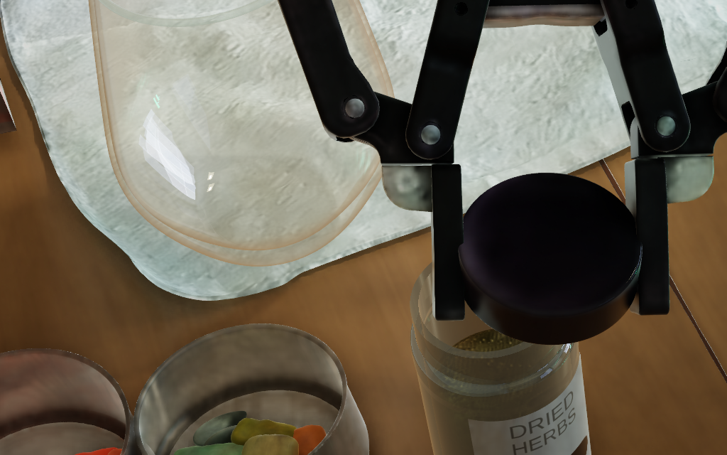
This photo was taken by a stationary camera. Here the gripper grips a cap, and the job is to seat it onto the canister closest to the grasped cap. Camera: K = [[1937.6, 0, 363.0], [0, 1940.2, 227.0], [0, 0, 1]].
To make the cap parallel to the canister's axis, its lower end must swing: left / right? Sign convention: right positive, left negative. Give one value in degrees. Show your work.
Lower end at (547, 272)
10 mm back along its center line: (549, 246)
If it were straight, that would be at (544, 244)
The difference has a component of 5.2 px right
At about 4.2 px/mm, that's 5.2 / 4.2 = 1.2 mm
Its tail end leans asin(1.2 / 10) = 7° that way, so its lower end points left
Answer: 7
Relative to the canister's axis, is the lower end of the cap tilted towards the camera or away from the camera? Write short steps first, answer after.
If it were straight, the cap would be seen about 42° from end-on
It's seen about 38° from end-on
Its tail end leans 42 - 38 = 4° towards the camera, so its lower end points away from the camera
Answer: Away
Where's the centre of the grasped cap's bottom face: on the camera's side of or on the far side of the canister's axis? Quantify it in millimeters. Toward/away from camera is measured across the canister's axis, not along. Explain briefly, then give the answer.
Lower end at (547, 272), canister at (487, 297)
Gap along the axis ≈ 5.3 mm
Pushed straight on, it lands at (549, 286)
Its miss has a component of 2.9 px away from the camera
Scale that way ≈ 3.06 px/mm
Offset = 2.9 / 3.06 = 0.9 mm
Answer: Far side, 0.9 mm
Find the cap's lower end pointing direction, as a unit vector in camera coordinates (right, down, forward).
[0.02, 0.63, 0.77]
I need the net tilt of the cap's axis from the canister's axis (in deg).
8°
